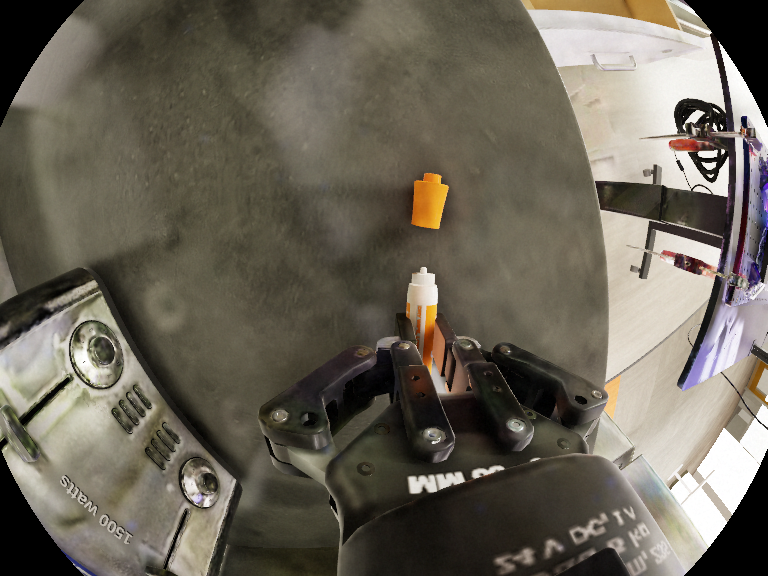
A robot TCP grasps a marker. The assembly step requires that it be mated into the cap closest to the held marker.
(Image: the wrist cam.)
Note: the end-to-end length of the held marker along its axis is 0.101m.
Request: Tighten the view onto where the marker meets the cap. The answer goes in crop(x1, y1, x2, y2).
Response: crop(370, 190, 510, 330)
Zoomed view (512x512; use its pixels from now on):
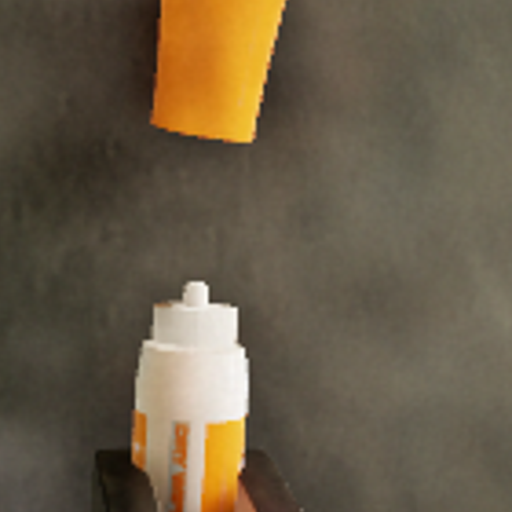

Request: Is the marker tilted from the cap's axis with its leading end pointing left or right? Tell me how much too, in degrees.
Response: left, 7.0°

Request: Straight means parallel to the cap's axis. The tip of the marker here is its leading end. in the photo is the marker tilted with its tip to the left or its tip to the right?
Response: left

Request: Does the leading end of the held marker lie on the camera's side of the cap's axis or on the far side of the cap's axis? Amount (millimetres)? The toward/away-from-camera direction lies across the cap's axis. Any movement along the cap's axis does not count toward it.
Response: Can't tell exactly from this view: probably between 13.0 mm to the camera's side and 11.0 mm to the far side. I'd look again from closer, or from another side.

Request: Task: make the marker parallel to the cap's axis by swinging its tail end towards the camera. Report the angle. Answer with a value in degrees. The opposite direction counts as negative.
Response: -9.2

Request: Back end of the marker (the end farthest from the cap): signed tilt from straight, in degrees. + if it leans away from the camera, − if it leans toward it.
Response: -9.2°
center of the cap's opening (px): [201, 131]
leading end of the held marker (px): [197, 281]
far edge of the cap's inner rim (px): [203, 127]
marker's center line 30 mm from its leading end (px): [185, 473]
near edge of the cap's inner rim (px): [200, 135]
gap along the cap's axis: 22.3 mm
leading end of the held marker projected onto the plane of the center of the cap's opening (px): [221, 136]
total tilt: 11.5°
